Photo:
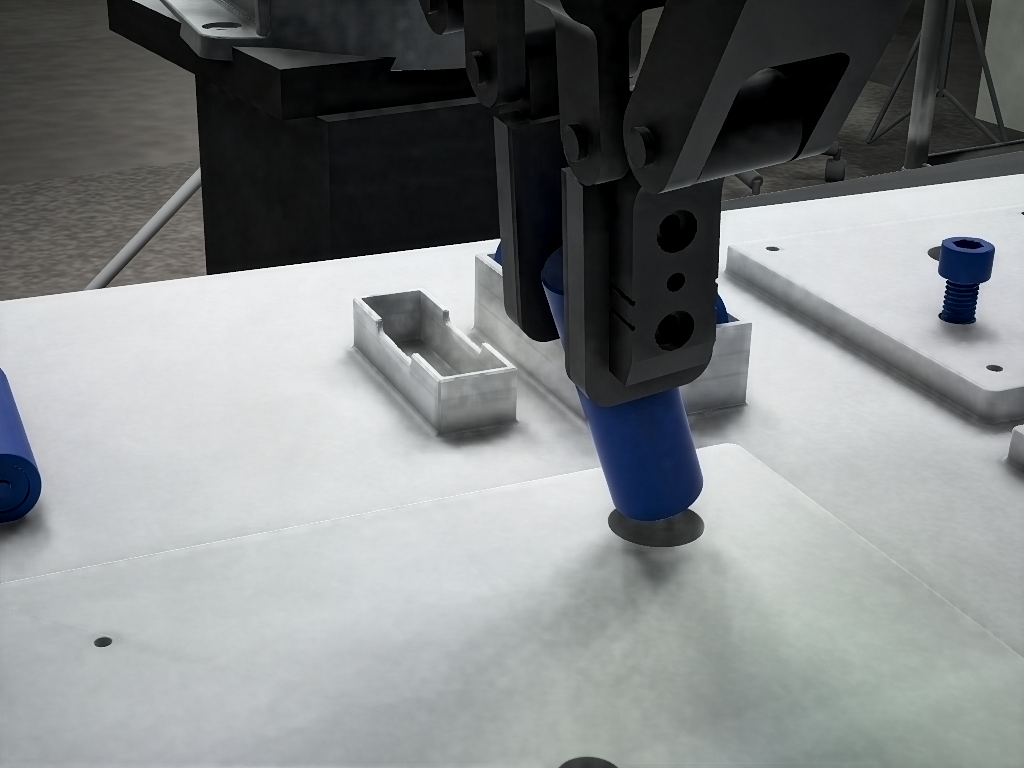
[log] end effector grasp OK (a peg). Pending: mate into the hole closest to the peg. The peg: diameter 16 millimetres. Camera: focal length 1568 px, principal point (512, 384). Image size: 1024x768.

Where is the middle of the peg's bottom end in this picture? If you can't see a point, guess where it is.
(657, 489)

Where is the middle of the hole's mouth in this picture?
(656, 522)

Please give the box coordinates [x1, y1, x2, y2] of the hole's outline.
[608, 500, 704, 546]

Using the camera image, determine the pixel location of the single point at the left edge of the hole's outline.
(608, 519)

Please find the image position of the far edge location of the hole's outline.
(657, 500)

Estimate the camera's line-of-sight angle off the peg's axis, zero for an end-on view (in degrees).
48°

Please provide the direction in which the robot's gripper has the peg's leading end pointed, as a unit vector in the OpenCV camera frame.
[0.27, 0.75, 0.60]

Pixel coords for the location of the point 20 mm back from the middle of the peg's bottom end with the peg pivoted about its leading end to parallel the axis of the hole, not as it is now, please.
(665, 383)

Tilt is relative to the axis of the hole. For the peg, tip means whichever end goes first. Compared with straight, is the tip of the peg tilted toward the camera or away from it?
The tip is tilted 17° away from the camera.

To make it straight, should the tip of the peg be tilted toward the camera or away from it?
The tip should be tilted 17° toward the camera.

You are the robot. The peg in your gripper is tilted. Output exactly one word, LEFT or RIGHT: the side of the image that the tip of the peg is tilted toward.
RIGHT

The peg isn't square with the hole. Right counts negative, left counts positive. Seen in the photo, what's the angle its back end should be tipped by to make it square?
-15°

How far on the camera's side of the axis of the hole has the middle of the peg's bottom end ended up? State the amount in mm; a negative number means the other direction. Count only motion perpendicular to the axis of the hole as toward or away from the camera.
3.0

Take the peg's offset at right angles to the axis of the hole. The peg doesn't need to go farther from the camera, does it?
Yes, it does.
